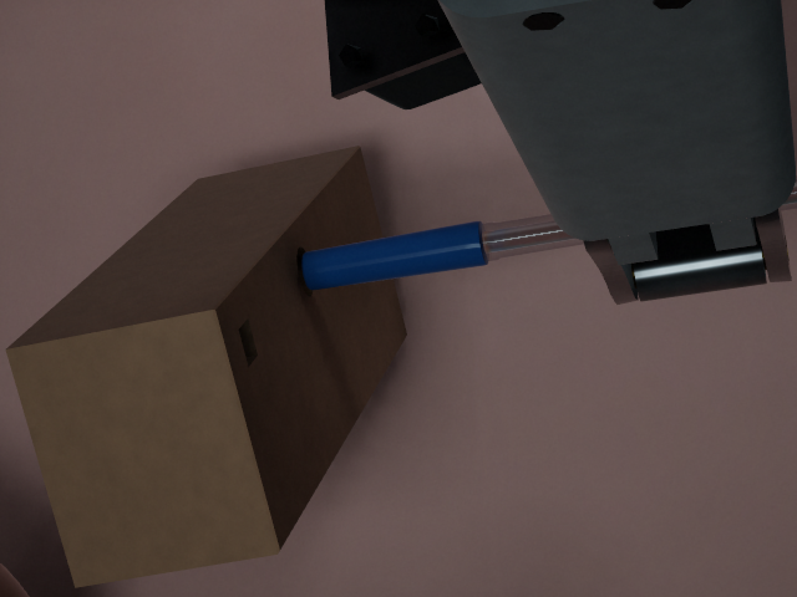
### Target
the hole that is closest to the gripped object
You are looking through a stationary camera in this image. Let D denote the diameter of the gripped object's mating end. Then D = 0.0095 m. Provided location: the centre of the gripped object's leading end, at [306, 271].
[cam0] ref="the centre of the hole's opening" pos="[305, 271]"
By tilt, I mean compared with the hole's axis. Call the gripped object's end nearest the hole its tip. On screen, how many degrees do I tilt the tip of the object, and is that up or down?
1.7°, down
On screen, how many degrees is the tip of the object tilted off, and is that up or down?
1.7°, up
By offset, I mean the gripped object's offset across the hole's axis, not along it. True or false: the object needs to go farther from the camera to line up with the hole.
True
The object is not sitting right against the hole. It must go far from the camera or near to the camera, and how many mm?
Far from the camera, by 6.7 mm.
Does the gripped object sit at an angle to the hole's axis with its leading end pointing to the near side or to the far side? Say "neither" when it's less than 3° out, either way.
neither
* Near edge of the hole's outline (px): [298, 273]
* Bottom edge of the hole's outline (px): [310, 296]
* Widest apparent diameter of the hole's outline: 51 px
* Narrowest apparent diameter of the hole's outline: 14 px
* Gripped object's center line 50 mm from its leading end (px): [524, 236]
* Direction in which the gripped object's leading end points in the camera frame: [-0.96, 0.15, 0.22]
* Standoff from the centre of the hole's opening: 2.1 mm
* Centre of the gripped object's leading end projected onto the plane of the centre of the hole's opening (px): [297, 273]
